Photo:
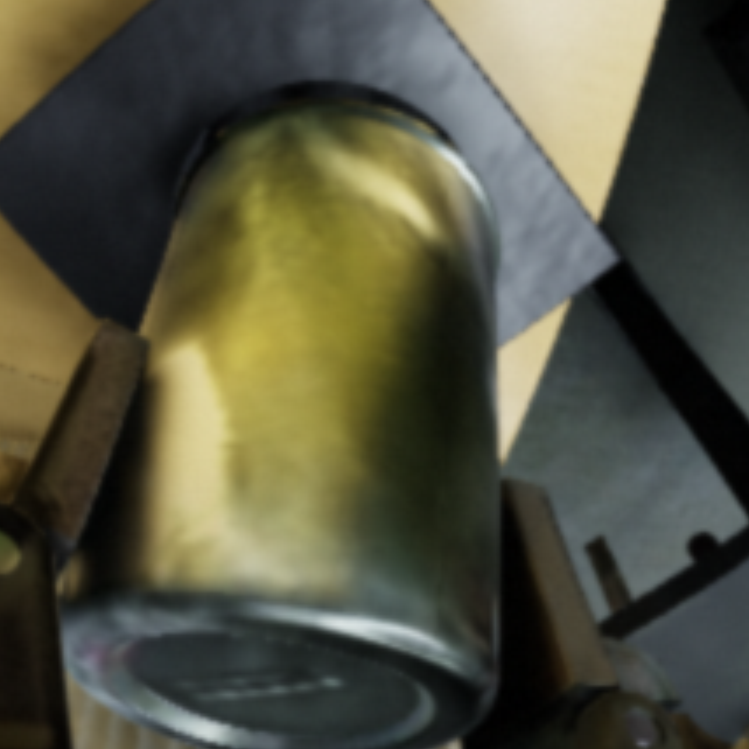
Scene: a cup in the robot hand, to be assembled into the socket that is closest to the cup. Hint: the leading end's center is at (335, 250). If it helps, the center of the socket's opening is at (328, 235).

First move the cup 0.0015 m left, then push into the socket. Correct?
No. Tilt the cup's rear end 4° right and 10° toward the camera, pivoting on its leading end. Then make that move, and slide it straight in.
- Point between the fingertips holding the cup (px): (309, 450)
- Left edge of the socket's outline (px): (169, 232)
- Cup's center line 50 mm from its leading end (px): (308, 440)
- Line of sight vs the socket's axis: 23°
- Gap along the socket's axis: 0.0080 m
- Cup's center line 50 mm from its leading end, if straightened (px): (336, 395)
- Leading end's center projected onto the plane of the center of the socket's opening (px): (335, 234)
